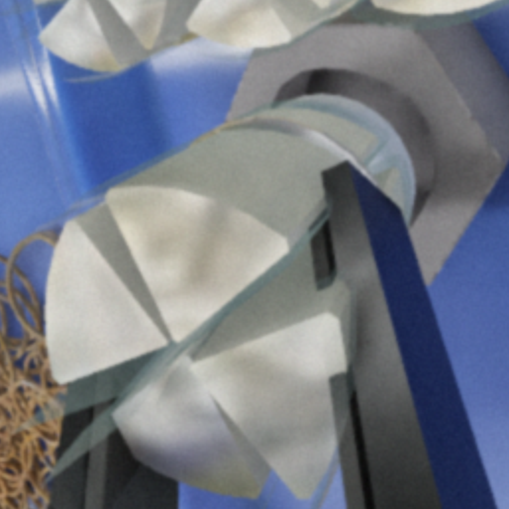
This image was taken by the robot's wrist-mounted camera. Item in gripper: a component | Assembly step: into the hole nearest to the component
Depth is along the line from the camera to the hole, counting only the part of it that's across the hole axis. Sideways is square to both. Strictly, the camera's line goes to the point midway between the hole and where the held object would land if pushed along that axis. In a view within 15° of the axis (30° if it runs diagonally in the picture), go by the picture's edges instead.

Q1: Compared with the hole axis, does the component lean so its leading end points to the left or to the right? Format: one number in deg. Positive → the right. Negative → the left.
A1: -1.1

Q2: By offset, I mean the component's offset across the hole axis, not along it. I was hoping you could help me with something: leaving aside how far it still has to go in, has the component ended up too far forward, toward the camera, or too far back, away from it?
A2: forward

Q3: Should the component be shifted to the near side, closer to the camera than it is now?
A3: No

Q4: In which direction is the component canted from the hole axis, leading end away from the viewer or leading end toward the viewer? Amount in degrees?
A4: away, 10.2°

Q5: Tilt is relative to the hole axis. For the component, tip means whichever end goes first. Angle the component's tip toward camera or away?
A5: toward

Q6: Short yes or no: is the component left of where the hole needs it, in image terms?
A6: No
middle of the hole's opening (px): (344, 155)
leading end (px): (328, 178)
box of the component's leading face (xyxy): [247, 92, 415, 261]
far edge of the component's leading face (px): (274, 234)
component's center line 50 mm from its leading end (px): (239, 281)
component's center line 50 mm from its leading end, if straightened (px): (201, 311)
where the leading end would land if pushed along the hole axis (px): (357, 147)
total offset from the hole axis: 4.0 mm
